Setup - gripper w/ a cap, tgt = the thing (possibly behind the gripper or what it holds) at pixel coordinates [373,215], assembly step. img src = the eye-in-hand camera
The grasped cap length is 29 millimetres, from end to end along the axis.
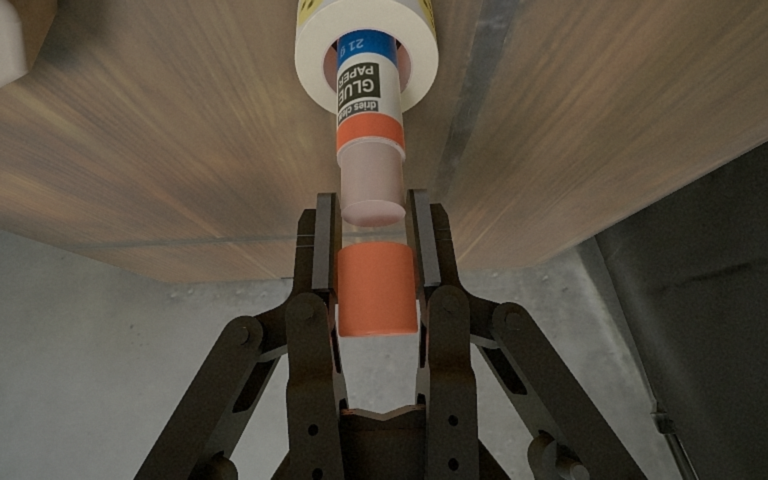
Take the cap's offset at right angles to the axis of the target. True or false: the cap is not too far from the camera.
False

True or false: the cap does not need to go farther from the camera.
True

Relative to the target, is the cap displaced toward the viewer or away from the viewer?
Away from the viewer
